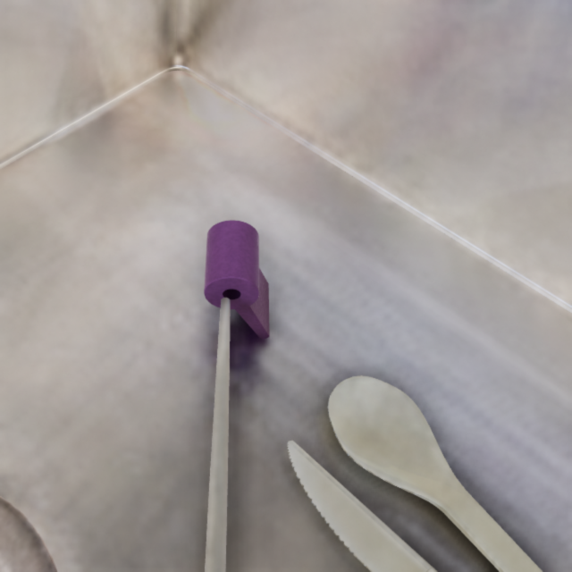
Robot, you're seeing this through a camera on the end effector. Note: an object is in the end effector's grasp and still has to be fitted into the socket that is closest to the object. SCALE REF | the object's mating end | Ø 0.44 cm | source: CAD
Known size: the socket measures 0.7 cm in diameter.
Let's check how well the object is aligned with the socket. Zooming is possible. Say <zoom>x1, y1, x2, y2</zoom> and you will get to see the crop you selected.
<zoom>180, 260, 280, 360</zoom>
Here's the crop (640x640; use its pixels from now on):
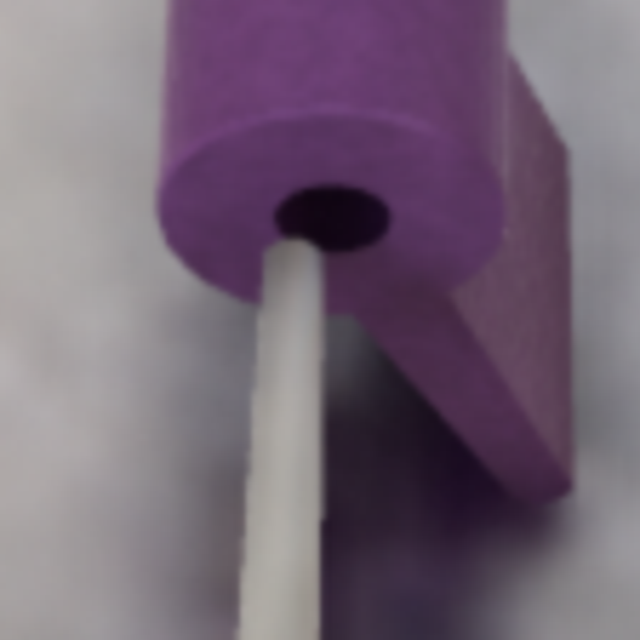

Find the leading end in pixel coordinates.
[293, 250]

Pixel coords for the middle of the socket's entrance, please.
[333, 219]

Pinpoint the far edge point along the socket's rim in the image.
[331, 252]

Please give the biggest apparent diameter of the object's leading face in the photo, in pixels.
59

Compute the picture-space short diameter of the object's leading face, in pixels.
37

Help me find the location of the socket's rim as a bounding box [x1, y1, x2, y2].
[274, 185, 391, 252]

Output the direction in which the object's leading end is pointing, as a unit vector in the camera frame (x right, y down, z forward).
[-0.03, -0.75, 0.66]

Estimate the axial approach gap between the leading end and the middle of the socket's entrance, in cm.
0.11

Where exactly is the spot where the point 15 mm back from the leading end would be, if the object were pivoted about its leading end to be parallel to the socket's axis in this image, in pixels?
[287, 461]

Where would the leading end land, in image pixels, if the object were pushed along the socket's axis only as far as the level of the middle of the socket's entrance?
[294, 235]

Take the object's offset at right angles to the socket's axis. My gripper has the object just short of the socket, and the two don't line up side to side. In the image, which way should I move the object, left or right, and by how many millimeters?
Right, 2.3 mm

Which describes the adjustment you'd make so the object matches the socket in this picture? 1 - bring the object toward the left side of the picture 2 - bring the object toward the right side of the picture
2

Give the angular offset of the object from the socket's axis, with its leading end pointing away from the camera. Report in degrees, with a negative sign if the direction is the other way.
+5.2
